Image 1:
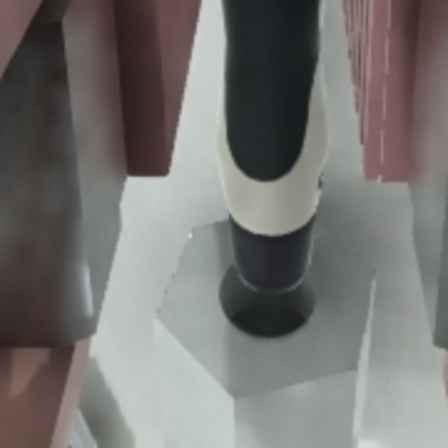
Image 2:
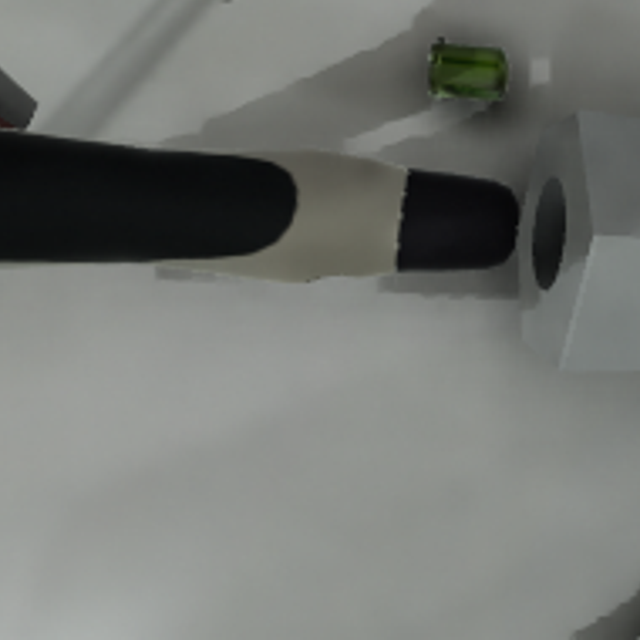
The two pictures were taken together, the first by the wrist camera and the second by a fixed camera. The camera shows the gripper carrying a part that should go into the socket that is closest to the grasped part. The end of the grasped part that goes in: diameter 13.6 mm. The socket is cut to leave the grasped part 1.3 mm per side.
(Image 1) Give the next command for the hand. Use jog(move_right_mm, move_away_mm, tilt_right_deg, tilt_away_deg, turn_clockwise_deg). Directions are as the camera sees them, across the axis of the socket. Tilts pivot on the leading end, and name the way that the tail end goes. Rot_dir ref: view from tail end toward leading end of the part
jog(-0.5, 0.5, 0, -4, 0)

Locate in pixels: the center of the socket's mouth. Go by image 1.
x=268, y=291

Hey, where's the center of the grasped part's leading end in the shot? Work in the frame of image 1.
x=271, y=273

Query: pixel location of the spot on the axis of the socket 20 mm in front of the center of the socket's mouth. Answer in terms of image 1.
x=268, y=201

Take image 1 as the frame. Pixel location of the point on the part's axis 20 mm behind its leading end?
x=272, y=173

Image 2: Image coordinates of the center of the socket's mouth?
x=547, y=232

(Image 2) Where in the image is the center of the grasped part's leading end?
x=515, y=225

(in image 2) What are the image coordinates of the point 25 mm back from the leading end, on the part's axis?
x=318, y=214

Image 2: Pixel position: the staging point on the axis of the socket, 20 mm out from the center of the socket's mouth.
x=399, y=222

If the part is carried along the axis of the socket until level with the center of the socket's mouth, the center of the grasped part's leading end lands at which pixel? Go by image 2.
x=549, y=227

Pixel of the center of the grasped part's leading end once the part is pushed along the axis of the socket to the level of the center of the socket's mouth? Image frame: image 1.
x=271, y=294
